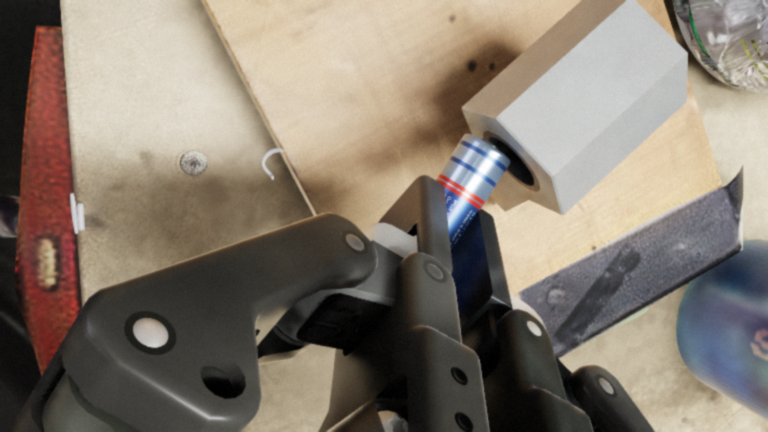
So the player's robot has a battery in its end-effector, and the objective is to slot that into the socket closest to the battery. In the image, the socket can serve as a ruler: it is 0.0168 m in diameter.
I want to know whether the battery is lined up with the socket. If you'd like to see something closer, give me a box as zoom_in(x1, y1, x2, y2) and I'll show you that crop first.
zoom_in(380, 50, 580, 250)
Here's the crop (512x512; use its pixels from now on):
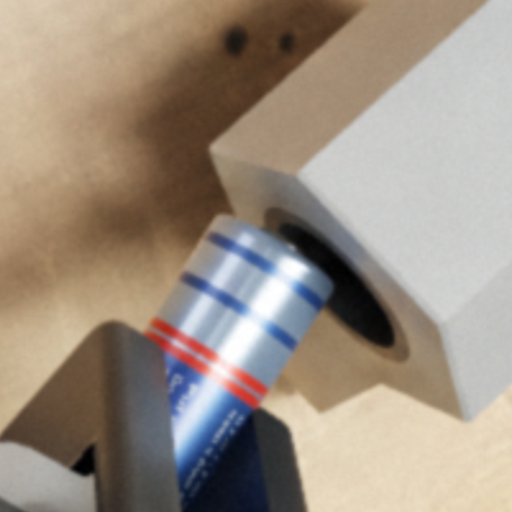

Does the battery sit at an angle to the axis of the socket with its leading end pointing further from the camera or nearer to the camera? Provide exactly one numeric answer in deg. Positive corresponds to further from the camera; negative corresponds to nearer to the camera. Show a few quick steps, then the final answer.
If it were straight, the battery would be seen about 75° from end-on
It's seen about 83° from end-on
Its back end leans 83 - 75 = 8° further from the camera, so its leading end points nearer to the camera
Answer: -8

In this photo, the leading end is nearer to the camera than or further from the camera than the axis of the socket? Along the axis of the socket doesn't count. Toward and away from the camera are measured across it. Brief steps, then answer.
Leading end at [283, 238], socket at [335, 285]
Gap along the axis ≈ 1.5 mm
Pushed straight in, it lands at [294, 228]
Its miss has a component of 8.3 px nearer to the camera
Scale that way ≈ 2.66 px/mm
Offset = 8.3 / 2.66 = 3.1 mm
Answer: nearer

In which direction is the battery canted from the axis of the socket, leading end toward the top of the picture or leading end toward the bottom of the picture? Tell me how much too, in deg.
up, 15 degrees
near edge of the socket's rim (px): [353, 271]
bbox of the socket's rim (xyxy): [277, 222, 395, 347]
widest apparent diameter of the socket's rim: 166 px
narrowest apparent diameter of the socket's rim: 44 px
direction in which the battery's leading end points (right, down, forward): [0.53, -0.84, -0.05]
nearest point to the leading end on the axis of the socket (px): [324, 295]
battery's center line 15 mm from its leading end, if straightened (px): [173, 338]
